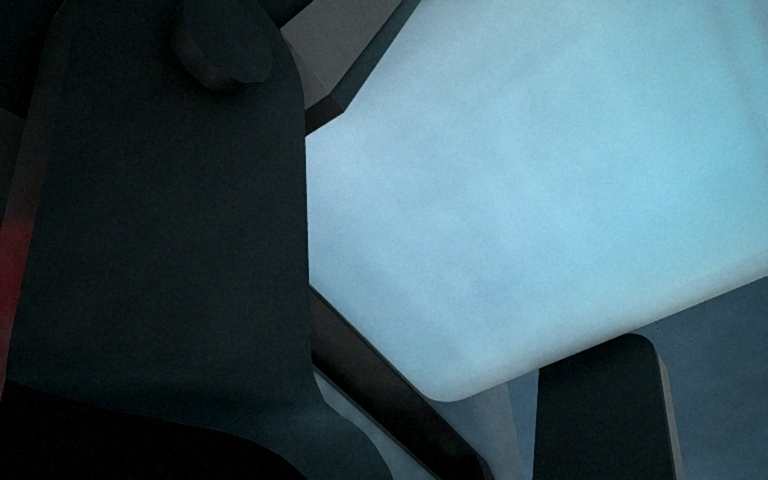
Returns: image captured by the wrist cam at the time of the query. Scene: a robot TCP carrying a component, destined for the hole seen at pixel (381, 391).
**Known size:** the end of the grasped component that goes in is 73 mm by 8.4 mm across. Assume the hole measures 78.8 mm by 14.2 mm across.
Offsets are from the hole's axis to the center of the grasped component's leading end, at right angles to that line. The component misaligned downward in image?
No
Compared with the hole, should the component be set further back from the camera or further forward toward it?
Further back
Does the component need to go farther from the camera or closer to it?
Farther from the camera, by 2 mm.
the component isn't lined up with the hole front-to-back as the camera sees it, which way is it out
forward, toward the camera
